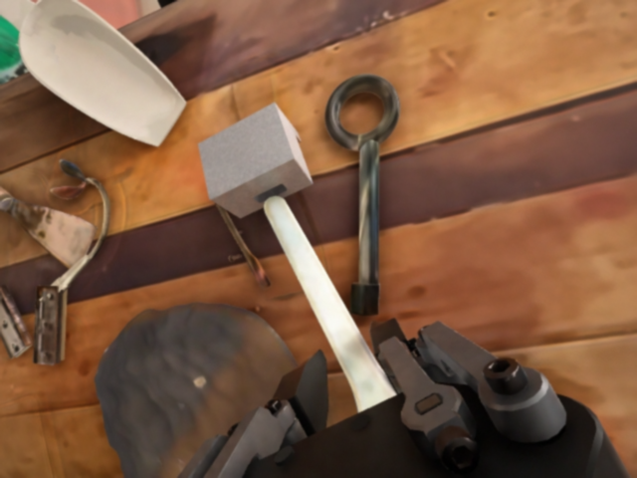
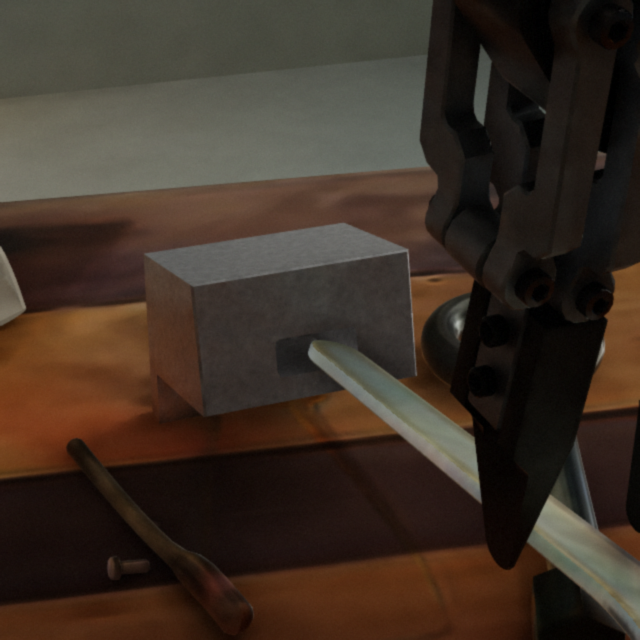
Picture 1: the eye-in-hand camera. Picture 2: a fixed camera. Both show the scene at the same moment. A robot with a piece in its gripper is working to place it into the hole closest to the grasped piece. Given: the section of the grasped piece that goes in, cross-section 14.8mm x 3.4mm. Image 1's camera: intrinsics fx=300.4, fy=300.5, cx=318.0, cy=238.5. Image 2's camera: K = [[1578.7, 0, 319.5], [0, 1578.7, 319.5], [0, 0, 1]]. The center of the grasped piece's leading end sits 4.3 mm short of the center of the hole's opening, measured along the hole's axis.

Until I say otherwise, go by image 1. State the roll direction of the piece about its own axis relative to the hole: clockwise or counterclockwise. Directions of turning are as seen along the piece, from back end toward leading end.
Clockwise

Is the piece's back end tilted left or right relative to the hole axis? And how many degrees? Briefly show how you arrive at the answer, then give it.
Leading end at x=270, y=198
50 mm back along its center line: x=309, y=270
If it were straight, that would be at x=293, y=274
The difference has a component of 17.2 px right
At about 1.81 px/mm, that's 17.2 / 1.81 = 9.5 mm
Its back end leans asin(9.5 / 50) = 11° that way, so its leading end points left
Answer: Right, 11°

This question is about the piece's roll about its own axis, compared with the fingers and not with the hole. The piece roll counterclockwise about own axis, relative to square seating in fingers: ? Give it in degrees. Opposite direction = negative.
-16

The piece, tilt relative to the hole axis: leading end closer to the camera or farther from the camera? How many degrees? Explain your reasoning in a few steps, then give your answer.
If it were straight, the piece would be seen about 58° from end-on
It's seen about 67° from end-on
Its back end leans 67 - 58 = 9° farther from the camera, so its leading end points closer to the camera
Answer: Closer, 9°

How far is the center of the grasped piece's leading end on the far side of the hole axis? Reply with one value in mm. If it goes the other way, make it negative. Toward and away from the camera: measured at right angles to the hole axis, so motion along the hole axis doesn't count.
-2.2

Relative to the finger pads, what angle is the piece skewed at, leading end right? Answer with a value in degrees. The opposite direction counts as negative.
-1
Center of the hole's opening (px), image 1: x=270, y=193
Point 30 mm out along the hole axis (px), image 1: x=283, y=236
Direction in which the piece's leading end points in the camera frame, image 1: [-0.48, -0.85, 0.20]
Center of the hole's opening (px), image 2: x=317, y=351
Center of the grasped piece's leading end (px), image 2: x=323, y=346
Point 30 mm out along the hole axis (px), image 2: x=366, y=382
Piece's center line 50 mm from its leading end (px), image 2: x=440, y=438
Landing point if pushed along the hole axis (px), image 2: x=316, y=342
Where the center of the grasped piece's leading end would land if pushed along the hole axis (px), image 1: x=268, y=192

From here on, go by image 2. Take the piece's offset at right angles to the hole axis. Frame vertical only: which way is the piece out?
Toward the top

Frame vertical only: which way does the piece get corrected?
Toward the bottom
